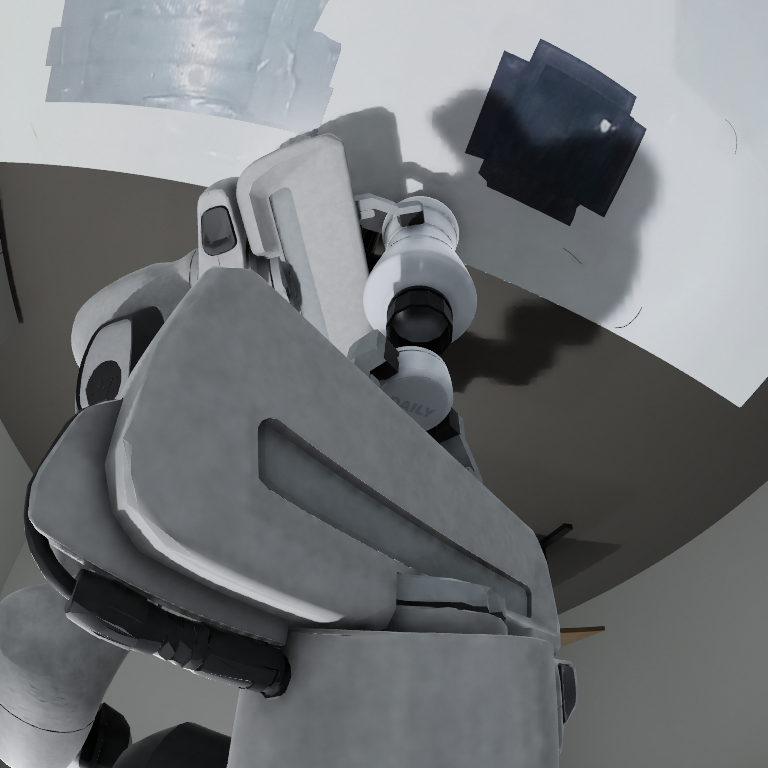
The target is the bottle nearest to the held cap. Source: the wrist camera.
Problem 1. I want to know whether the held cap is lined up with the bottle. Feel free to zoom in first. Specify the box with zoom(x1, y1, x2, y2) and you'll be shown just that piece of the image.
zoom(330, 250, 530, 450)
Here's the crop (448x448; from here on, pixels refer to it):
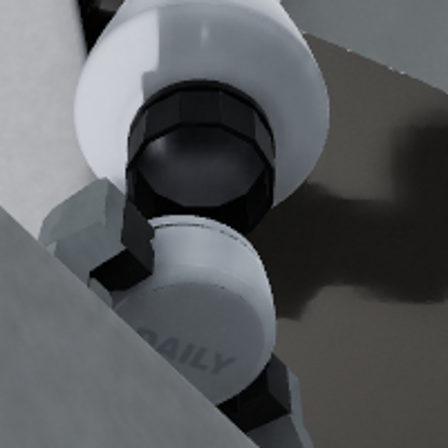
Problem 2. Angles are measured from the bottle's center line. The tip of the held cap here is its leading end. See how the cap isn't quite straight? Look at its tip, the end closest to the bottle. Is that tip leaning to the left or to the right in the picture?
Left
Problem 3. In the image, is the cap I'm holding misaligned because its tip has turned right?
No
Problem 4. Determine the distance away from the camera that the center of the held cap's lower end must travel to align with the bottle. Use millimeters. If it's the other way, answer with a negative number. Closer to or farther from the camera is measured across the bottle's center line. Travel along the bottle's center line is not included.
-14.3
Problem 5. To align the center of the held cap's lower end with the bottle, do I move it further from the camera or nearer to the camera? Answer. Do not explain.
nearer
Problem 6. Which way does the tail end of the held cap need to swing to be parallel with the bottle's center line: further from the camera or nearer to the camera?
further
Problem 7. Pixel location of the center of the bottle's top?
(199, 187)
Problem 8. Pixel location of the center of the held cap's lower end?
(174, 293)
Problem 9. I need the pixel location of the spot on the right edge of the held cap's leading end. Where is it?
(265, 289)
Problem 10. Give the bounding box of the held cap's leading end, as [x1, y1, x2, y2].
[82, 214, 265, 363]
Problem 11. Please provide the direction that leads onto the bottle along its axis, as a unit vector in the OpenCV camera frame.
[0.08, -0.65, 0.75]
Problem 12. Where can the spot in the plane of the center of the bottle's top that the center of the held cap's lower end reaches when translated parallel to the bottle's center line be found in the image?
(177, 237)
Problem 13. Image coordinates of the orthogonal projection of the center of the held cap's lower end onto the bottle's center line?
(199, 241)
